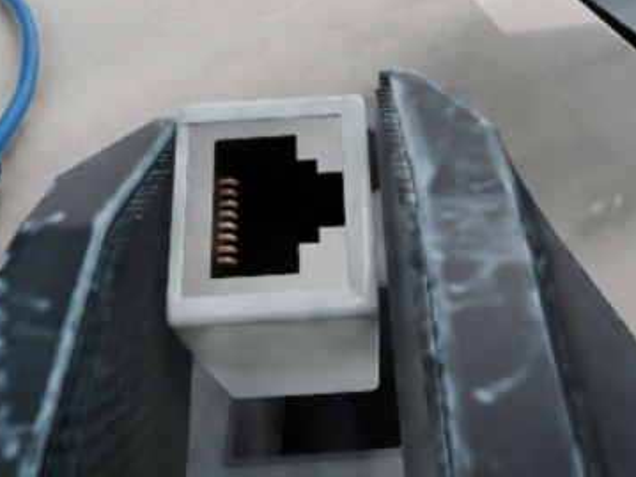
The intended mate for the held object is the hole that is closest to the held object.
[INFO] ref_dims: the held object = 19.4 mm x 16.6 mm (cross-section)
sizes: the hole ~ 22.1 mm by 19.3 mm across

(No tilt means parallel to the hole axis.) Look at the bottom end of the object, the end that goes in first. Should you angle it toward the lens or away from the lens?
toward
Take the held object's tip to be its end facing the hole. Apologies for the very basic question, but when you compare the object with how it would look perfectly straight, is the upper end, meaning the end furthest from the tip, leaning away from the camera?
No
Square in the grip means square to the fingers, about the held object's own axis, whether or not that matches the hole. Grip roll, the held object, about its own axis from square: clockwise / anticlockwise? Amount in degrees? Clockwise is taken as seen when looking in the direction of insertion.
0°
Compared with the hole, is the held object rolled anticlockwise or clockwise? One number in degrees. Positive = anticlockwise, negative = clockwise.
2
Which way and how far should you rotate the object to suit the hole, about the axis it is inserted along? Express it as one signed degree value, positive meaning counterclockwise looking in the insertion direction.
-2°
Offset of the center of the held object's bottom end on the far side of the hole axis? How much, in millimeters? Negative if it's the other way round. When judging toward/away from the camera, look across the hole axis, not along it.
3.0
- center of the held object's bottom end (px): (303, 307)
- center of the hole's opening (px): (321, 365)
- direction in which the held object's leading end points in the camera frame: [0.04, 0.52, 0.86]
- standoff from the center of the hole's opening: 7.2 mm
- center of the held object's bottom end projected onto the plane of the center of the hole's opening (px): (314, 346)
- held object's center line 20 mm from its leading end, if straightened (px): (266, 182)
